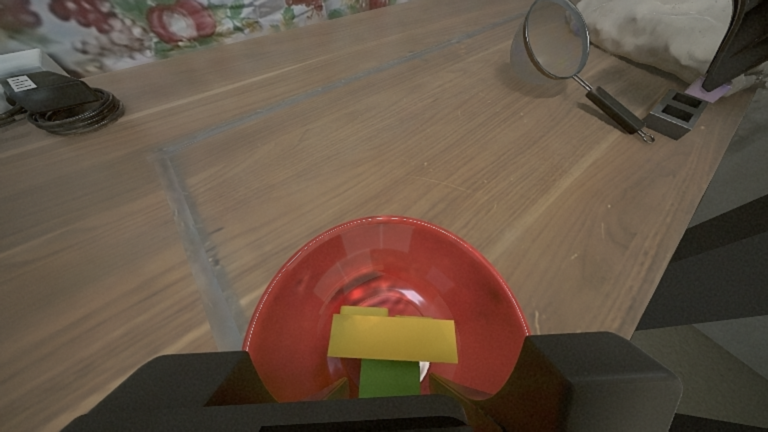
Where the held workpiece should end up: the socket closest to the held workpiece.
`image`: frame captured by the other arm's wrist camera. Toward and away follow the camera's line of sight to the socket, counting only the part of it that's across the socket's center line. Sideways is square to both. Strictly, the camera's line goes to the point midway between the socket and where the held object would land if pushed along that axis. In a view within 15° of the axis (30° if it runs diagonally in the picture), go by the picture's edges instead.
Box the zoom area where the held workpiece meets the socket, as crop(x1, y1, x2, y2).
crop(640, 60, 740, 160)
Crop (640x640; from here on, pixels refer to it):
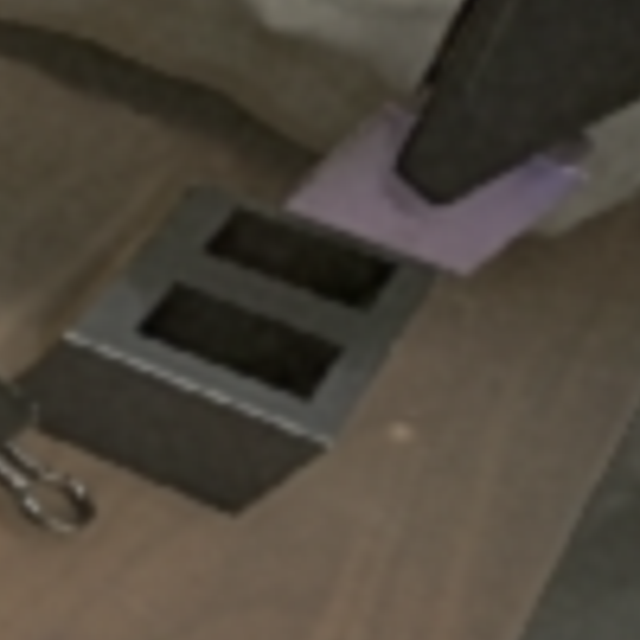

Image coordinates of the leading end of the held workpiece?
[367, 235]

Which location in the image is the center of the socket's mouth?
[239, 339]

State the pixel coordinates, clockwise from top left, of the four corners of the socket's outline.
[175, 280], [346, 346], [308, 402], [132, 331]

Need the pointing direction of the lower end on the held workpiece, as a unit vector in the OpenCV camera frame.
[-0.22, 0.65, 0.73]

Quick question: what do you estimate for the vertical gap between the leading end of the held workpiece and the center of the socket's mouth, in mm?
24 mm

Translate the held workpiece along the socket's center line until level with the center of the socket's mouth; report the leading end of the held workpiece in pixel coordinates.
[241, 340]

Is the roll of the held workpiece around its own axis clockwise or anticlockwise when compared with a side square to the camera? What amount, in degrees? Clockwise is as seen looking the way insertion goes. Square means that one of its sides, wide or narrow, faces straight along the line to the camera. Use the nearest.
anticlockwise, 4°

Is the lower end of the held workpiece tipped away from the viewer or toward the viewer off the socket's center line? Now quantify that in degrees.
toward, 14°

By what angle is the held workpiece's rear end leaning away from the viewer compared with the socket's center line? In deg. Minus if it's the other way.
14
